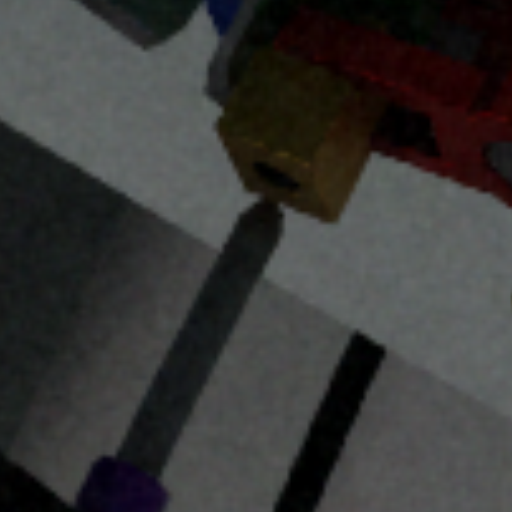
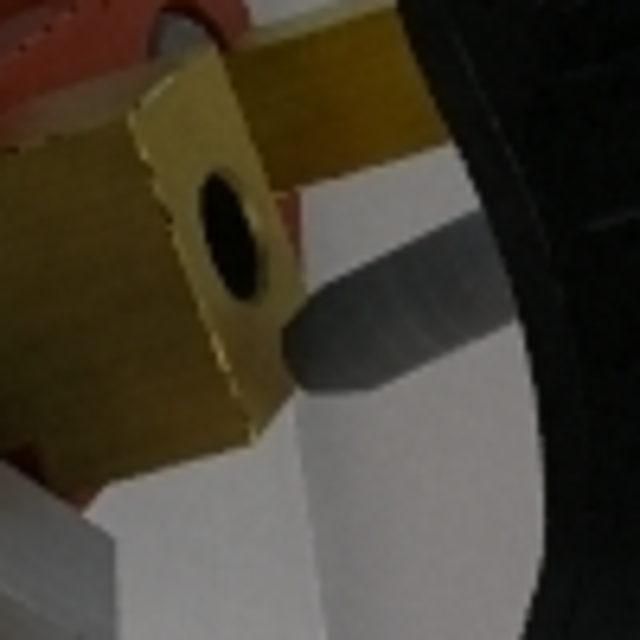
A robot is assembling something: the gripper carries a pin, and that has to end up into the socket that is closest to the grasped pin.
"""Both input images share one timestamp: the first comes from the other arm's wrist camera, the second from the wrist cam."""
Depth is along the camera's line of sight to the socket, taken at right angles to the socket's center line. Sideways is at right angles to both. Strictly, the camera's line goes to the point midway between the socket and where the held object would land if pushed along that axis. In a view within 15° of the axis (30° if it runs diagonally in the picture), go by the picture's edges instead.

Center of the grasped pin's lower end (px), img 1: [270, 207]
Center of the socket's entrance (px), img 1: [275, 178]
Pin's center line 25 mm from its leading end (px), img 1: [205, 331]
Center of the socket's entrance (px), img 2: [233, 237]
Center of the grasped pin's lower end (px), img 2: [296, 362]
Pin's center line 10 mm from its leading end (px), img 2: [421, 301]
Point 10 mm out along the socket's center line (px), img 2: [365, 197]
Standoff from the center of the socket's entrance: 1.9 mm
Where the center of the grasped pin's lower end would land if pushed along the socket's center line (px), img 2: [271, 369]
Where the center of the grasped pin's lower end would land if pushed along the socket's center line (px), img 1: [275, 197]
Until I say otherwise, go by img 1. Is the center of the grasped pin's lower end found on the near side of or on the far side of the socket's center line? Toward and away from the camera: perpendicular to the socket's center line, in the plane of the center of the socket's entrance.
Far side
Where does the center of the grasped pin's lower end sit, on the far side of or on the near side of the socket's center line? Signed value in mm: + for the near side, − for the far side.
-9.2
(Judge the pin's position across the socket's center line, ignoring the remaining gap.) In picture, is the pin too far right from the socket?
Yes
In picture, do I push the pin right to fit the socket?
No
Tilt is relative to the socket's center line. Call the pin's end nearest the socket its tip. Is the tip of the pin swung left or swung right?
It's swung right.
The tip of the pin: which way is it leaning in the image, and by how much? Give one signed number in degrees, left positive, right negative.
-1.5°
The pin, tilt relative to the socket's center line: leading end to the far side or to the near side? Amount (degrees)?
9.0° to the far side
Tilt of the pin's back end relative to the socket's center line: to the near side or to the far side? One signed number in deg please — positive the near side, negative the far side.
9.0
